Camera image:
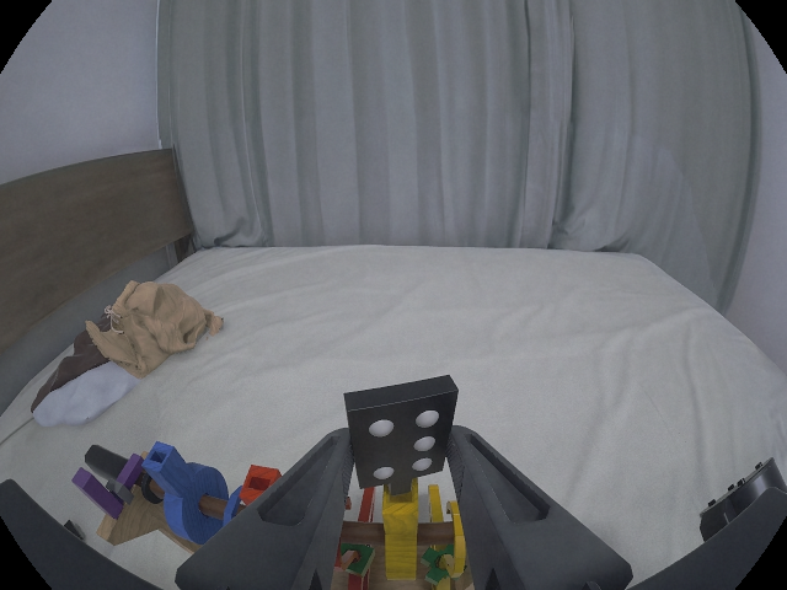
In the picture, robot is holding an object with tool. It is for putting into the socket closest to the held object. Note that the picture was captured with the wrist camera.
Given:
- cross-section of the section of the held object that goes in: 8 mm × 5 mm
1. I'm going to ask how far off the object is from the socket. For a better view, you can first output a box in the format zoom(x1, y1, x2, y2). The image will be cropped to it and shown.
zoom(340, 420, 470, 550)
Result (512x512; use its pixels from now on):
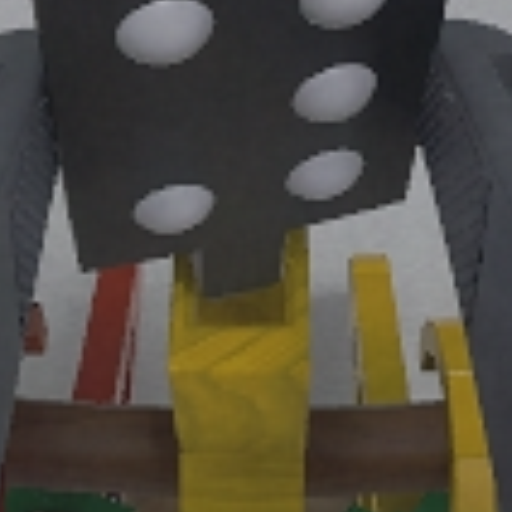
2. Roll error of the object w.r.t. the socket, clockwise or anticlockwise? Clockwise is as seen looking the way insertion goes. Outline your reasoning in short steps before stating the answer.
Across its lower end, its midline runs from [201, 290] to [270, 275]
Matched to the socket, that would run from [200, 282] to [271, 283]
So it's rolled about 16° anticlockwise
Final answer: anticlockwise
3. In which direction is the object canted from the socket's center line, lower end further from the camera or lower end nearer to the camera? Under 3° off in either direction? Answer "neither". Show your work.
If it were straight, the object would be seen about 28° from end-on
It's seen about 27° from end-on
Its rear end leans 28 - 27 = 1° nearer to the camera, so its lower end points further from the camera
Final answer: neither
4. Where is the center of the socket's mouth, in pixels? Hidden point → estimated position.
[240, 294]
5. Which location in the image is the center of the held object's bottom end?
[236, 283]
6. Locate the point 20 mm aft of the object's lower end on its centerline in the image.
[238, 182]
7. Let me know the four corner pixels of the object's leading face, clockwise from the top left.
[196, 274], [264, 259], [275, 291], [206, 307]
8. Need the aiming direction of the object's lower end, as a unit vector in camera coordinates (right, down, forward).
[0.00, 0.89, 0.45]
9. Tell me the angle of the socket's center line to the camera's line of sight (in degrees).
27
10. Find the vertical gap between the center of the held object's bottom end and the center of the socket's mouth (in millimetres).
3.2
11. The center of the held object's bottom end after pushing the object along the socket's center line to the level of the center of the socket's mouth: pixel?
[236, 297]
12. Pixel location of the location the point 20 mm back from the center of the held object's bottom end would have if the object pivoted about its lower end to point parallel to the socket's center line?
[232, 180]
